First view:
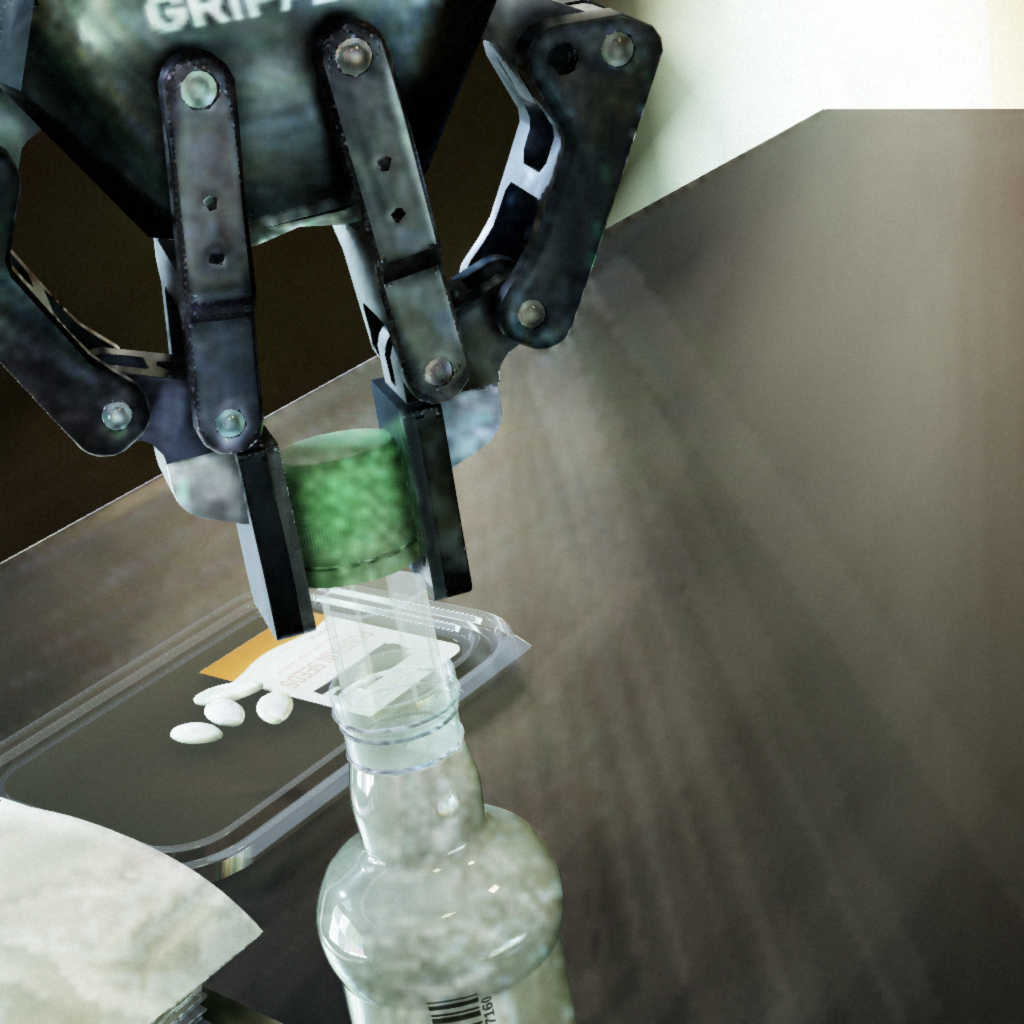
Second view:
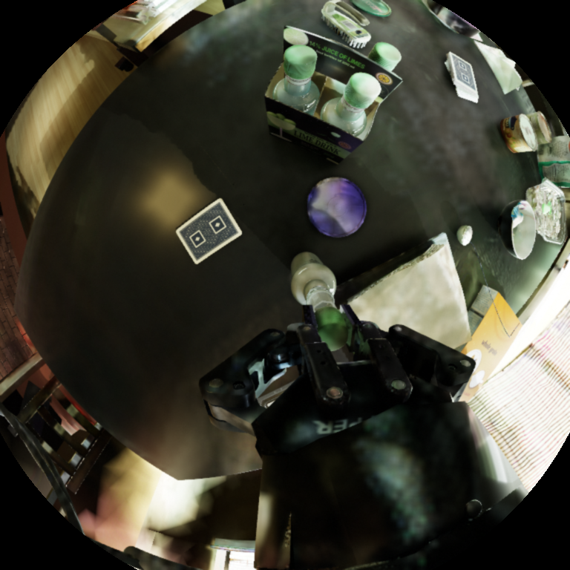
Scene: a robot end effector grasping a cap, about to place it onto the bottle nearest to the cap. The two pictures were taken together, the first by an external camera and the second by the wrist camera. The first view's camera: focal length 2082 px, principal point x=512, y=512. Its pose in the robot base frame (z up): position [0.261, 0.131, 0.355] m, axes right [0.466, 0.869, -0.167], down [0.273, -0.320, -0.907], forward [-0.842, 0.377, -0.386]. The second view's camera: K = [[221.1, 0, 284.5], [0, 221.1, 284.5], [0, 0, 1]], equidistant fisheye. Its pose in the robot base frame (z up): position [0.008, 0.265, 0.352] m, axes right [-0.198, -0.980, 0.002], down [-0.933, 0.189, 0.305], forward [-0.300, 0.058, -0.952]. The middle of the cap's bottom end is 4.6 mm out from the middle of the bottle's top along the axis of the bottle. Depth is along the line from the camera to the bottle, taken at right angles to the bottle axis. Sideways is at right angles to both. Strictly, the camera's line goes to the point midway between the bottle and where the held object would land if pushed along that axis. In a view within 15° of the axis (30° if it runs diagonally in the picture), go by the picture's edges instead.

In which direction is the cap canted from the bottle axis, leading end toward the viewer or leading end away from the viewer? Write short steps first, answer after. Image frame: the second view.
If it were straight, the cap would be seen about 29° from end-on
It's seen about 34° from end-on
Its back end leans 34 - 29 = 5° away from the viewer, so its leading end points toward the viewer
Answer: toward
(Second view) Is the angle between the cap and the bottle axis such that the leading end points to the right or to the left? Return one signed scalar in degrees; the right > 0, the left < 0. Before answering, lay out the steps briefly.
Leading end at x=326, y=320
20 mm back along its center line: x=330, y=335
If it were straight, that would be at x=331, y=333
The difference has a component of 1.7 px to the left
At about 1.45 px/mm, that's 1.7 / 1.45 = 1.2 mm
Its back end leans asin(1.2 / 20) = 3° that way, so its leading end points to the right
Answer: 3
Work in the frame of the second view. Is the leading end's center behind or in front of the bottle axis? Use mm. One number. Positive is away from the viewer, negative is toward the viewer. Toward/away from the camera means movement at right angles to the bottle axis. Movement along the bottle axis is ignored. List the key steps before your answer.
The second view: leading end at x=326, y=320, bottle at x=324, y=312
The first view: leading end at x=355, y=564, bottle at x=373, y=593
Let g be the gap along the axis, d the offset away from the second view's camera, and s the offset to the right in the second view
s ≈ -0.6 mm
In the second view it looks 6.3 mm out along the axis: 0.45 g + 0.89 d = 6.3
In the first view it looks 6.0 mm out along the axis: 0.91 g + 0.35 d - 0.21 s = 6.0
Solving: g = 4.6 mm, d = 4.7 mm
Answer: 4.7
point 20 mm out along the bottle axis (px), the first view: x=351, y=494
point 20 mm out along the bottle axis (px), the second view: x=329, y=324
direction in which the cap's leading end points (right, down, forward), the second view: [0.02, -0.41, 0.91]
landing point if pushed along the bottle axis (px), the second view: x=325, y=317
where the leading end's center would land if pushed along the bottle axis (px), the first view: x=360, y=586
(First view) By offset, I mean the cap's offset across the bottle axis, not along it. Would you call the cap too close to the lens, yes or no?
No
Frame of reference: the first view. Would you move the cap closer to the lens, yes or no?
Yes
